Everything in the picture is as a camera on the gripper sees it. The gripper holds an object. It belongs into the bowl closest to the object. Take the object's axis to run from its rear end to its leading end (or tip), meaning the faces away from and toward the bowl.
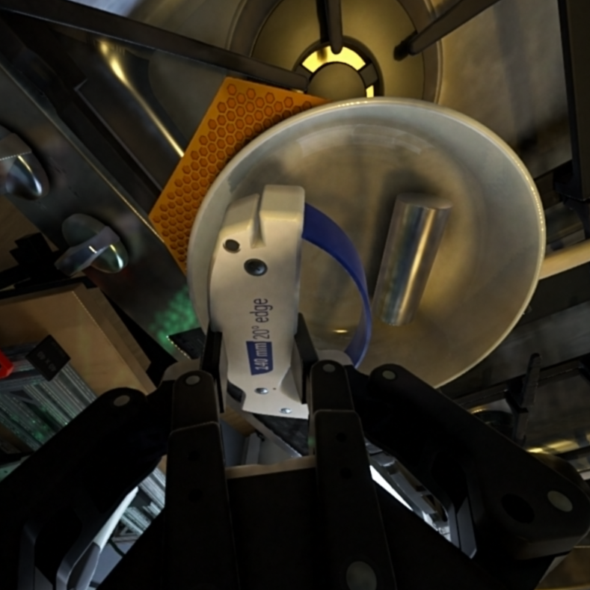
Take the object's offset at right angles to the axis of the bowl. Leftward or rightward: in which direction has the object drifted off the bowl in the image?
Leftward
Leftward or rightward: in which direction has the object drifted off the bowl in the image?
Leftward
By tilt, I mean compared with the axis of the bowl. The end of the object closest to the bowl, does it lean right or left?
It leans right.
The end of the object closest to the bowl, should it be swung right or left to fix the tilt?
It should be swung left.
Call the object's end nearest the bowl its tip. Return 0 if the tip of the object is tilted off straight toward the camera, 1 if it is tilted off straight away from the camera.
0
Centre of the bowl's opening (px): (357, 302)
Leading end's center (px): (291, 327)
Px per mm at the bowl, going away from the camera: 1.6
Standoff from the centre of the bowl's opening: 20 mm
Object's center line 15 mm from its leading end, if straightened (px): (290, 348)
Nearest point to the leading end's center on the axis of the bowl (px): (363, 326)
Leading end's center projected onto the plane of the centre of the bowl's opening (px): (293, 303)
